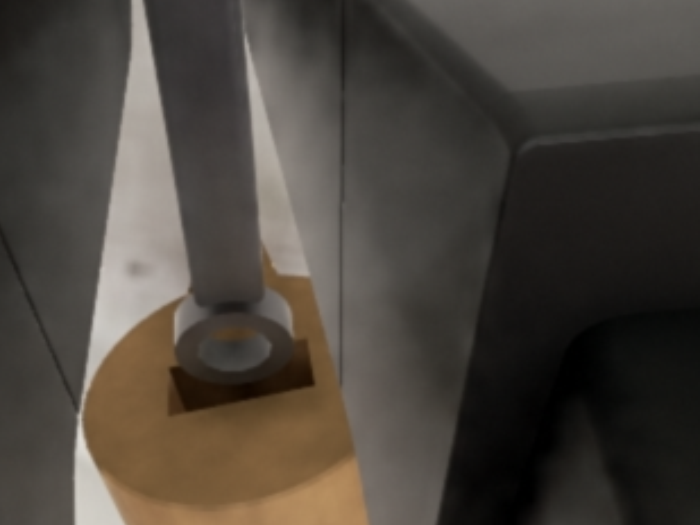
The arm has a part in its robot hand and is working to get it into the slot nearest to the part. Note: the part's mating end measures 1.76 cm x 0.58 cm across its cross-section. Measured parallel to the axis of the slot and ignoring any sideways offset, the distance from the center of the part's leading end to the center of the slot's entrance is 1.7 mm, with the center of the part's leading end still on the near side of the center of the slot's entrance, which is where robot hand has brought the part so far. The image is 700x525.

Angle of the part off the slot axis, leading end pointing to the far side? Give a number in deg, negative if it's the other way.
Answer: 13
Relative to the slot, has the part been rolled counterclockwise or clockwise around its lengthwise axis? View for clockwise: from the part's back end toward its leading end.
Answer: clockwise
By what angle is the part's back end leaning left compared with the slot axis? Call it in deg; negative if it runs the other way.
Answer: -5
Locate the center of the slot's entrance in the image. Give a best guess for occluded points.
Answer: [239, 376]
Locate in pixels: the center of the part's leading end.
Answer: [238, 368]
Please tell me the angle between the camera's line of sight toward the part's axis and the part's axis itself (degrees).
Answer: 35 degrees
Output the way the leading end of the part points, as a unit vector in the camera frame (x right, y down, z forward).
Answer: [0.04, 0.61, 0.79]
